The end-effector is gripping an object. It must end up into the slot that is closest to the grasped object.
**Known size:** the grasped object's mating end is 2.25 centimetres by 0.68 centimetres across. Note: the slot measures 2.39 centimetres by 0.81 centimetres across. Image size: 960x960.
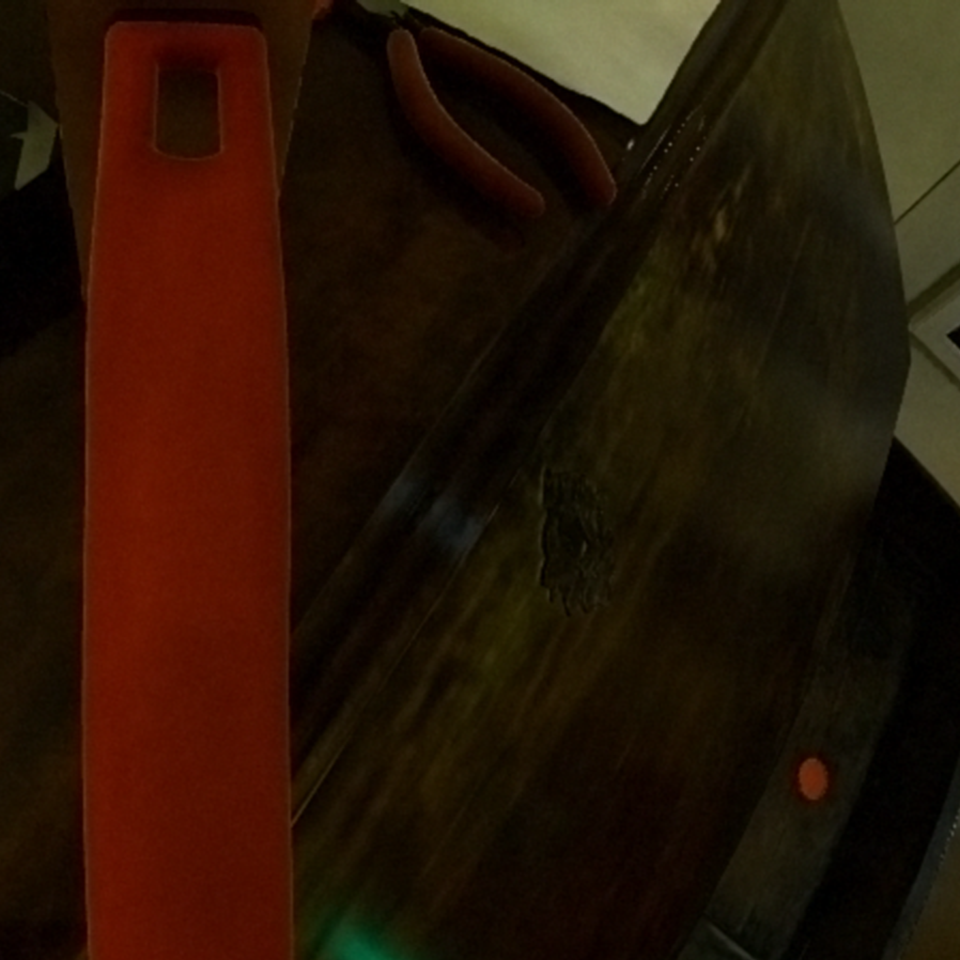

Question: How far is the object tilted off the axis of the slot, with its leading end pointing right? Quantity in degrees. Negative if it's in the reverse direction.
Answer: 0
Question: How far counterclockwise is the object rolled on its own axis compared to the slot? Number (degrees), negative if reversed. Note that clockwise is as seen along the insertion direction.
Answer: -2
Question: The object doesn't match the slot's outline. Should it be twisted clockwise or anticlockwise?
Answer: anticlockwise
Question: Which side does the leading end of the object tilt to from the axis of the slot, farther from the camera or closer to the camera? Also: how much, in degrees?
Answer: closer, 1 degree
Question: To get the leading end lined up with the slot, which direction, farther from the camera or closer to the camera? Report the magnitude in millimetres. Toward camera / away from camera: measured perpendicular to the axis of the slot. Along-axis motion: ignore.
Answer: farther, 4.4 mm
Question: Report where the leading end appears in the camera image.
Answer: (185, 31)
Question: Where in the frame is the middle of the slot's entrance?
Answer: (183, 27)
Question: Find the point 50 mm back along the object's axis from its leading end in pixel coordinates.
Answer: (189, 273)
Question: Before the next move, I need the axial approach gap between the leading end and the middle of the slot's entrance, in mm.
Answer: 7.7 mm
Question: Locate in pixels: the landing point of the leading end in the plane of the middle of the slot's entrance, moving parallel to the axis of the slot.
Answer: (185, 6)
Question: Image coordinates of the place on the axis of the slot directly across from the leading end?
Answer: (184, 53)
